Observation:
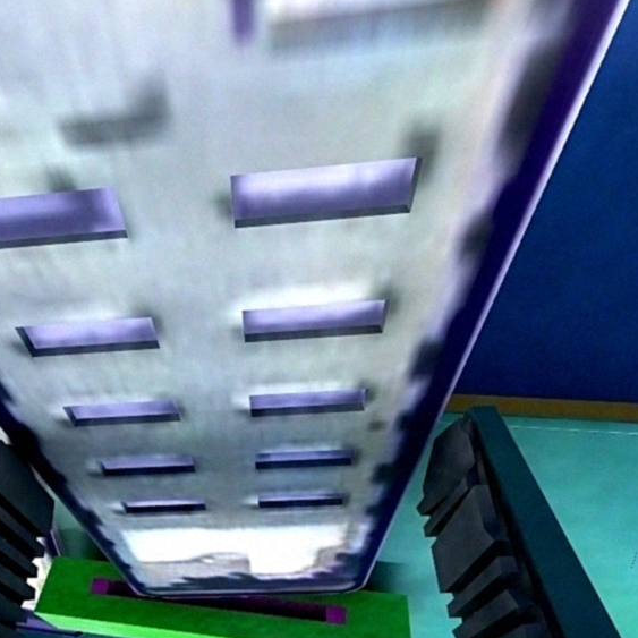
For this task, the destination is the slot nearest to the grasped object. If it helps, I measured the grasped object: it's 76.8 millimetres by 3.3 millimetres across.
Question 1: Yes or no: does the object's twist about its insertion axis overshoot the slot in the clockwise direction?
No

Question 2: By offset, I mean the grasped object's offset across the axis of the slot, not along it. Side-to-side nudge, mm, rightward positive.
-12.8 mm

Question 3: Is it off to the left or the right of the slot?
right
